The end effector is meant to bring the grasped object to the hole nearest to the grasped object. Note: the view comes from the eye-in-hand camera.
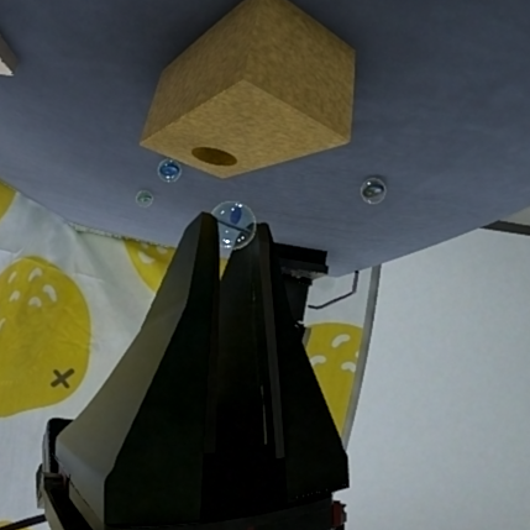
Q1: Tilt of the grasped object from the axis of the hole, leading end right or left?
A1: Right
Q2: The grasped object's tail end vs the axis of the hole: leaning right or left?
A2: Left
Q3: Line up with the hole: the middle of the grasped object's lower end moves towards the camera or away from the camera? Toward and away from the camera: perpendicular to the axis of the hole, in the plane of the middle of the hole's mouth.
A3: Away
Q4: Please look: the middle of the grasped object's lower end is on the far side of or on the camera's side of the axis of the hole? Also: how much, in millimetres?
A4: Camera's side, 9.6 mm
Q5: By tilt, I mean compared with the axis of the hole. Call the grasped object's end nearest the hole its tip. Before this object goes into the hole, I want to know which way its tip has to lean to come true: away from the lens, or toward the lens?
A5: Away from the lens
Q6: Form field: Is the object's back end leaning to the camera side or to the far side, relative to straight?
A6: The back end leans 16° to the far side.
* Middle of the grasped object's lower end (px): [240, 202]
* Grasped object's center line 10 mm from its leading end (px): [228, 234]
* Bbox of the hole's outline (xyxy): [191, 147, 237, 166]
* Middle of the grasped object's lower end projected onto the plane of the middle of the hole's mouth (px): [250, 153]
